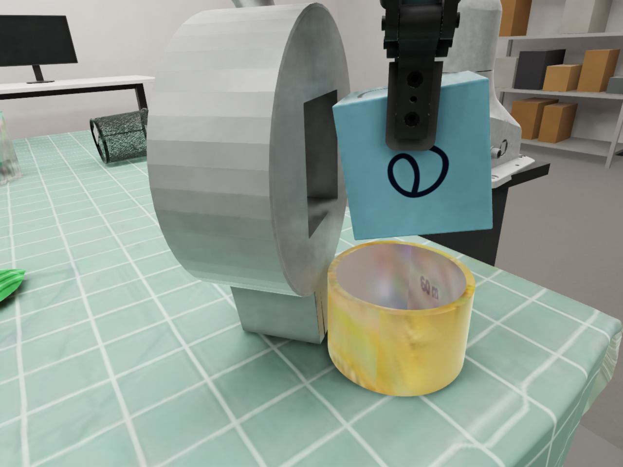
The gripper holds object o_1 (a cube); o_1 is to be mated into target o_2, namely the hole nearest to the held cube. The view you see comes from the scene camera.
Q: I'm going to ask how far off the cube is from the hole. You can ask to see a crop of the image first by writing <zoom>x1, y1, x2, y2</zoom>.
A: <zoom>220, 50, 520, 350</zoom>
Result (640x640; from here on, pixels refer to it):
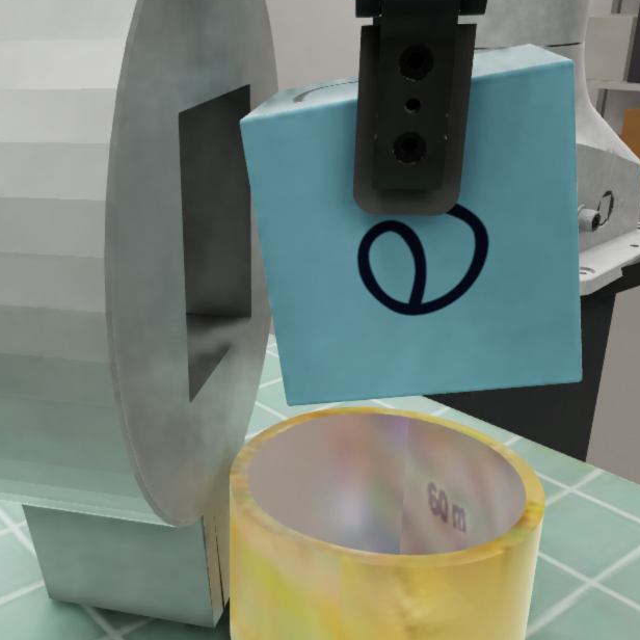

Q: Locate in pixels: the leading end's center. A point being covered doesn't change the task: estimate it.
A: (281, 238)

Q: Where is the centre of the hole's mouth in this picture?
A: (221, 234)

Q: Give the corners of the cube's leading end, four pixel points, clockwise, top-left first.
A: (238, 119), (277, 90), (312, 320), (286, 407)

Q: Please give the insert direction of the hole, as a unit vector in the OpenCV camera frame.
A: [-0.95, -0.10, 0.28]

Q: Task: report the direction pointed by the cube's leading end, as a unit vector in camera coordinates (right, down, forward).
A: [-0.96, 0.09, 0.28]

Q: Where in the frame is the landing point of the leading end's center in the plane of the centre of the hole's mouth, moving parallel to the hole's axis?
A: (222, 235)

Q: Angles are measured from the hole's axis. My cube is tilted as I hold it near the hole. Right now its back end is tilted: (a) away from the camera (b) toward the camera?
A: a

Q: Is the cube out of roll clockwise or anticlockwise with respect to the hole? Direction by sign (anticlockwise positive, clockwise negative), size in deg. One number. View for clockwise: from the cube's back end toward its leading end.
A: 0.0

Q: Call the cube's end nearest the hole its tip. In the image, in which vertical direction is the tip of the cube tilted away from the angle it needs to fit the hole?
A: Down

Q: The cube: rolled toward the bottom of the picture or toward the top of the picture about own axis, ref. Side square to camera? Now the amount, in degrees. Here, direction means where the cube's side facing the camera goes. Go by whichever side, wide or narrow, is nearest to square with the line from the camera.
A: 13.1° down

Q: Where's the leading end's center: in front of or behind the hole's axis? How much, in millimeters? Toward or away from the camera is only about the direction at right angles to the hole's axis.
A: 1 mm behind
